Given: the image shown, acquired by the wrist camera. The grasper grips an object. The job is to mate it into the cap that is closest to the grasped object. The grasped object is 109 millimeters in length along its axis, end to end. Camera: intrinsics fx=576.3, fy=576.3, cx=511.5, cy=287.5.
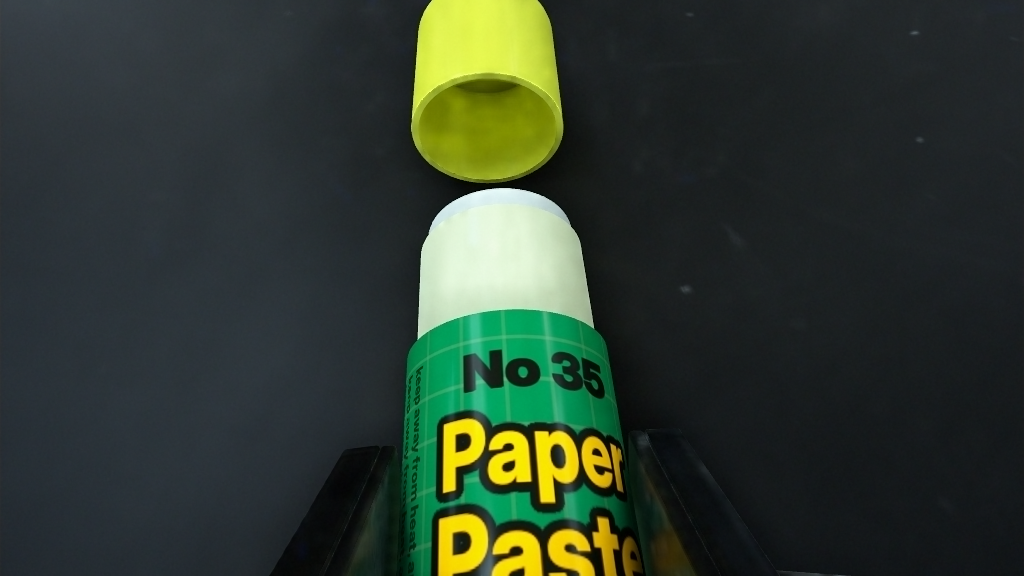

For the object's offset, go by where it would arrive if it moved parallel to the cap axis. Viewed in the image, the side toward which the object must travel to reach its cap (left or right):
Left

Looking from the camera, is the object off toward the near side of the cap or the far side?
Near side

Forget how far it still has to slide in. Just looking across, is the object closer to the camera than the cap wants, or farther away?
closer

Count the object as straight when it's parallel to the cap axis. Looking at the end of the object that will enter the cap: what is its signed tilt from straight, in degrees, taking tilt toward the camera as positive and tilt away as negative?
-5°
